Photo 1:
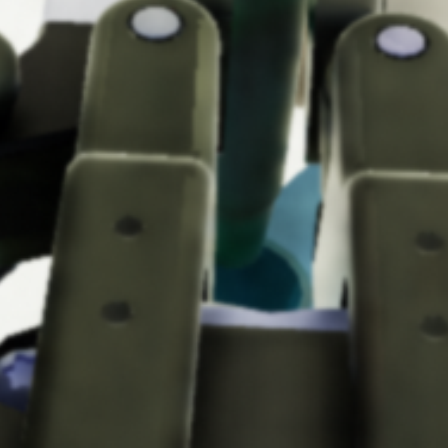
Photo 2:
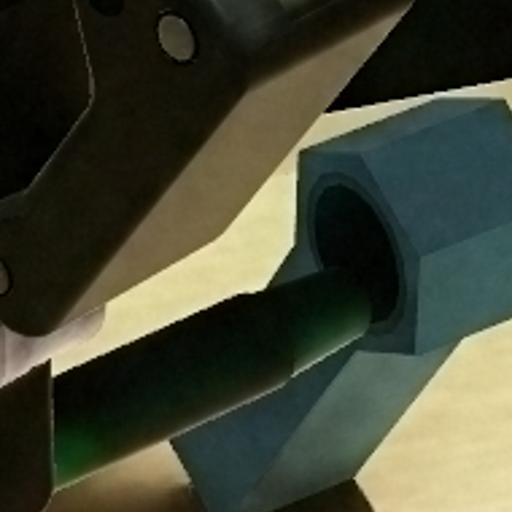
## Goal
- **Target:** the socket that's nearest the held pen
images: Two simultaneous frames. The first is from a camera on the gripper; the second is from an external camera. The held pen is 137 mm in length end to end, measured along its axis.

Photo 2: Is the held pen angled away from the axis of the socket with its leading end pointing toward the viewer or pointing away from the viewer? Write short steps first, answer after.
If it were straight, the held pen would be seen about 61° from end-on
It's seen about 52° from end-on
Its rear end leans 61 - 52 = 9° toward the viewer, so its leading end points away from the viewer
Answer: away

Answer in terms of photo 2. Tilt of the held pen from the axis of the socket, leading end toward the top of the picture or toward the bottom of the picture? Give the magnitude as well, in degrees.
2 degrees up

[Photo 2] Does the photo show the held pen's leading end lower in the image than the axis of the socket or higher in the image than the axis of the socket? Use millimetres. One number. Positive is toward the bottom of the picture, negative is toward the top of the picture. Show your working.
Leading end at [345, 301], socket at [356, 253]
Gap along the axis ≈ 3.5 mm
Pushed straight in, it lands at [369, 291]
Its miss has a component of 40.3 px toward the bottom of the picture
Scale that way ≈ 8.57 px/mm
Offset = 40.3 / 8.57 = 4.7 mm
Answer: 4.7
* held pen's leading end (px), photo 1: [232, 245]
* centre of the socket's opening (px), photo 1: [244, 284]
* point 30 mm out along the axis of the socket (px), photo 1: [296, 135]
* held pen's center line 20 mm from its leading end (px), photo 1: [243, 150]
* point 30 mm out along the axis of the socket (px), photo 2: [142, 337]
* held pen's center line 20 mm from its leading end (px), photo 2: [220, 358]
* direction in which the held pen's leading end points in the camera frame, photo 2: [0.71, -0.31, 0.63]
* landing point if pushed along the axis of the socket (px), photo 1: [227, 261]

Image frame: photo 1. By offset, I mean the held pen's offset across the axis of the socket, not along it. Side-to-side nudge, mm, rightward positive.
3.5 mm

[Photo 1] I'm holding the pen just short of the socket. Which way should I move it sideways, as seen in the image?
Right.

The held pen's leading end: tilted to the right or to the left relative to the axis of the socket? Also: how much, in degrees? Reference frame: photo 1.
7 degrees right

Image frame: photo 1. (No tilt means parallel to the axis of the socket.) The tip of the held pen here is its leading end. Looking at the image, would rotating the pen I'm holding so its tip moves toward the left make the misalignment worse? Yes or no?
No

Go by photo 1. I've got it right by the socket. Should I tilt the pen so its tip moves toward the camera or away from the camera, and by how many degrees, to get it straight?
Tip toward the camera, 6°
